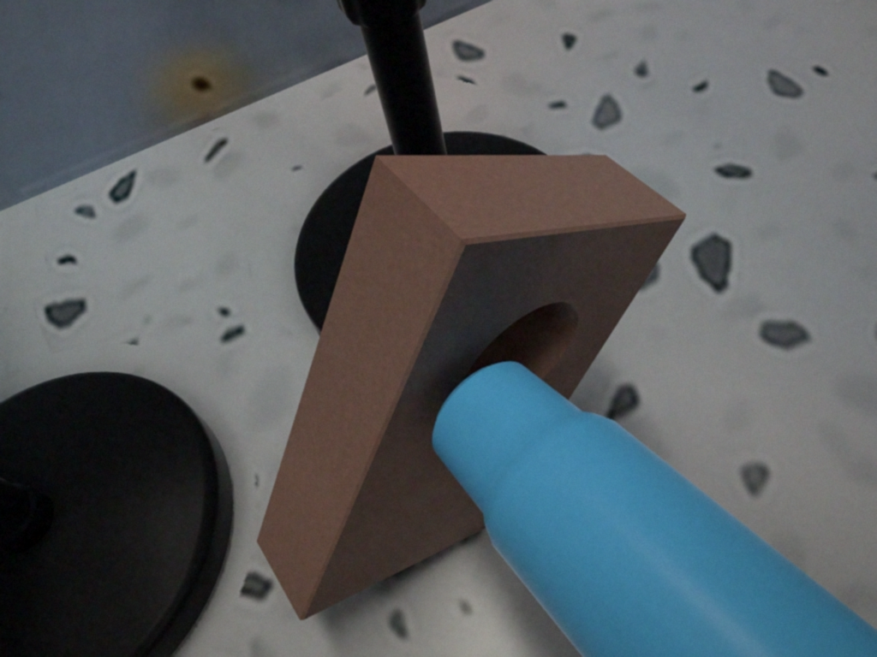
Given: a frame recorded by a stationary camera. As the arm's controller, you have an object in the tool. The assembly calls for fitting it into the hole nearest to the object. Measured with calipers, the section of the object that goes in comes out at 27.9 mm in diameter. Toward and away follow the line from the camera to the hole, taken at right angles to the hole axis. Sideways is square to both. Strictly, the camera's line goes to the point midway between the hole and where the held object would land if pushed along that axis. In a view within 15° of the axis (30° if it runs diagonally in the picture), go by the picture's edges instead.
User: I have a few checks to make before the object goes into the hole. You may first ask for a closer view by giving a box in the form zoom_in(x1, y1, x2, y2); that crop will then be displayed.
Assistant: zoom_in(190, 117, 730, 657)
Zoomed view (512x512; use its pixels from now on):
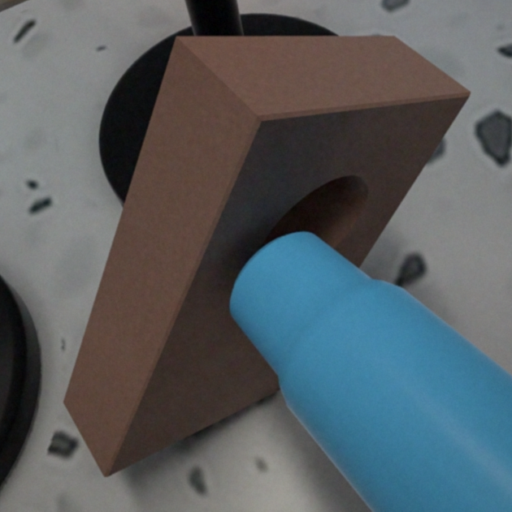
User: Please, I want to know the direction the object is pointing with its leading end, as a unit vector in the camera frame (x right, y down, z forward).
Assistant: [-0.58, -0.54, 0.61]
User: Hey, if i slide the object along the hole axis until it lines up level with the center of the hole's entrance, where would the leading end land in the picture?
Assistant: (254, 254)
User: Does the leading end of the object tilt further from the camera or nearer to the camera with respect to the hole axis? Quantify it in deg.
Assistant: further, 7°
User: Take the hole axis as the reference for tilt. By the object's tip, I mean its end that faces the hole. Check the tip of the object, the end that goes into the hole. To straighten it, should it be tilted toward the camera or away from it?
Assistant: Toward the camera
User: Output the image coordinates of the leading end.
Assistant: (272, 275)
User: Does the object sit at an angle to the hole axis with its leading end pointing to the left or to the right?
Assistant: left
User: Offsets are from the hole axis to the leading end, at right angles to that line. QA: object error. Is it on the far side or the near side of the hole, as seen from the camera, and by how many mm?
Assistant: Near side, 11.3 mm
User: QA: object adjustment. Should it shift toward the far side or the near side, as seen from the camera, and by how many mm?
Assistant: Far side, 11.3 mm
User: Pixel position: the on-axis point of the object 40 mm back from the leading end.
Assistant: (428, 429)
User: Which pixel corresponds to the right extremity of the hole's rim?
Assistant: (366, 183)
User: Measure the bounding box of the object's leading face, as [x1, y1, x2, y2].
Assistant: [225, 227, 316, 320]
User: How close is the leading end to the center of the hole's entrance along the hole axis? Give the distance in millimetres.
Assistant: 6.0 mm
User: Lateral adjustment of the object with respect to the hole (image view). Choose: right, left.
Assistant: Right
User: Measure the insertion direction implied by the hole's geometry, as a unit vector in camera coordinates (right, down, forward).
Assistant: [-0.58, -0.64, 0.50]
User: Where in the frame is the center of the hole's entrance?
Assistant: (313, 231)
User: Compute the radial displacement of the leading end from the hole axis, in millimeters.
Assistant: 16.6 mm
